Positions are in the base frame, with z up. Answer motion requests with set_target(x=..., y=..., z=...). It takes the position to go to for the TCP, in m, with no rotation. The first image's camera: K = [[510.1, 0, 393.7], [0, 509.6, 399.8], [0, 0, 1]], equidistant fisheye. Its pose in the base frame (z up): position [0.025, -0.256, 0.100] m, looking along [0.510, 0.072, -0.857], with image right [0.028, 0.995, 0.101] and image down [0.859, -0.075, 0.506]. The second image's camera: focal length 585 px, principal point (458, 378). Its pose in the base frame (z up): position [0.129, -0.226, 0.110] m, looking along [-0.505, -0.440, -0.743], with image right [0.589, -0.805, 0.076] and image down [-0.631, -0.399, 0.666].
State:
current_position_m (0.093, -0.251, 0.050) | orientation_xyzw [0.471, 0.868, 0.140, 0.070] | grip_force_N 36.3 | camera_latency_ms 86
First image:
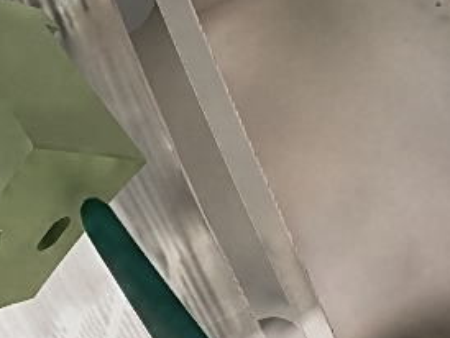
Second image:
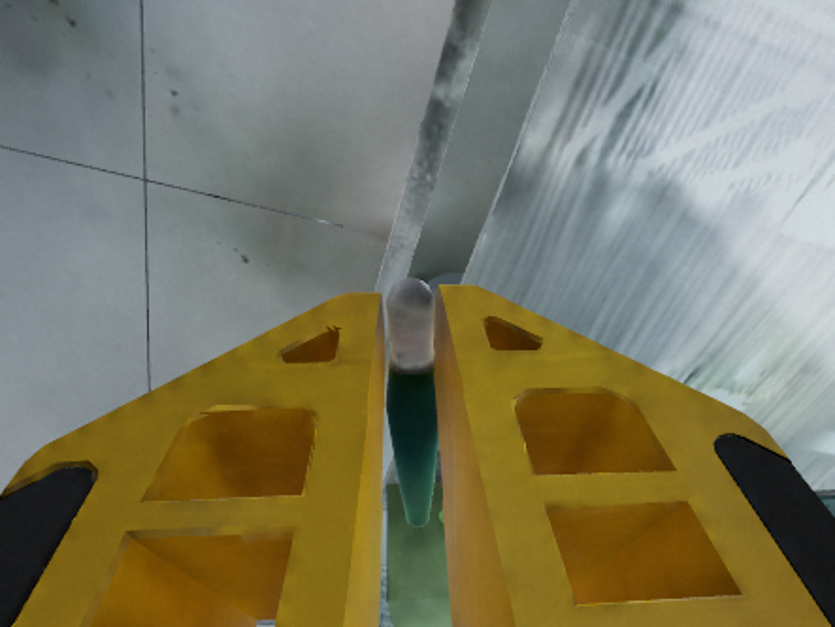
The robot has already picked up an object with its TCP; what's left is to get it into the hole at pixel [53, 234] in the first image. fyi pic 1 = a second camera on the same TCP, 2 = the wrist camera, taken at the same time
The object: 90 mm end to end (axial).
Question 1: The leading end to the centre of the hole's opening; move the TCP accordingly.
set_target(x=0.097, y=-0.260, z=0.048)
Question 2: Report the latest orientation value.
[0.471, 0.868, 0.140, 0.070]
